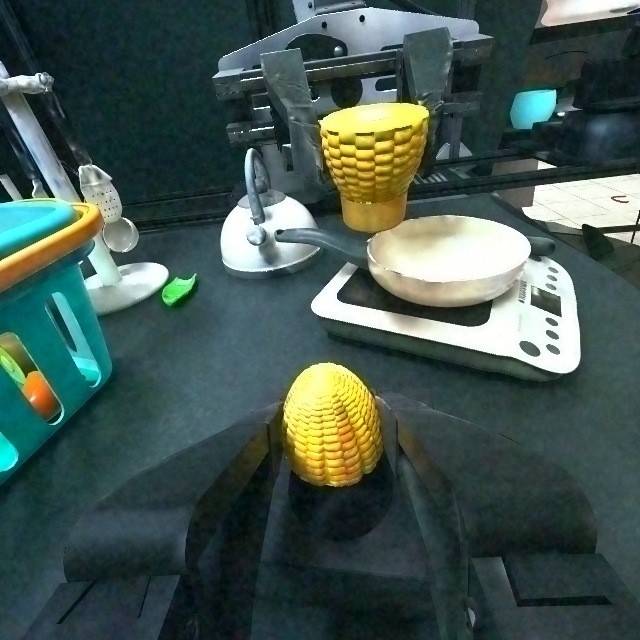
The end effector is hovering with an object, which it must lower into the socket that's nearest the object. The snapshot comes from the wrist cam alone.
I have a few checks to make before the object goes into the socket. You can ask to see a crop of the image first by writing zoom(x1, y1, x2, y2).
zoom(220, 210, 550, 540)
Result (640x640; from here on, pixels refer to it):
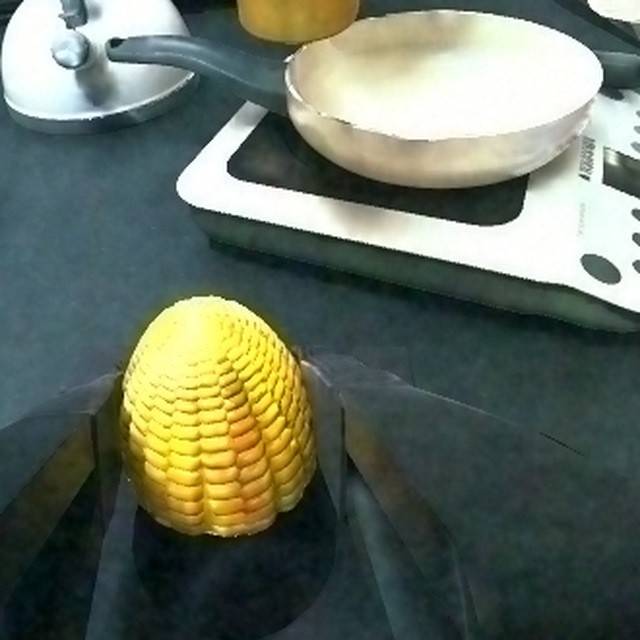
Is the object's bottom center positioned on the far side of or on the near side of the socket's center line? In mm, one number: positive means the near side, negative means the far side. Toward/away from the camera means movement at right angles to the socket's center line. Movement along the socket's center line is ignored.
-9
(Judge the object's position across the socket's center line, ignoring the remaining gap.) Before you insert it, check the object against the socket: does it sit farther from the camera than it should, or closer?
Farther
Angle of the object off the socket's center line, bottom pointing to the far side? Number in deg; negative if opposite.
+1.5
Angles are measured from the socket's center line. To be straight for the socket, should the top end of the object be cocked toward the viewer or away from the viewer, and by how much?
Away from the viewer, 1.5°
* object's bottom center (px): (219, 444)
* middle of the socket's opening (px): (232, 526)
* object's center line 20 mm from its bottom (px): (209, 383)
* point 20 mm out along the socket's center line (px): (223, 472)
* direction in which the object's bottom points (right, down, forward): [0.12, 0.79, 0.61]
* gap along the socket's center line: 16 mm
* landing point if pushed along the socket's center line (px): (226, 487)
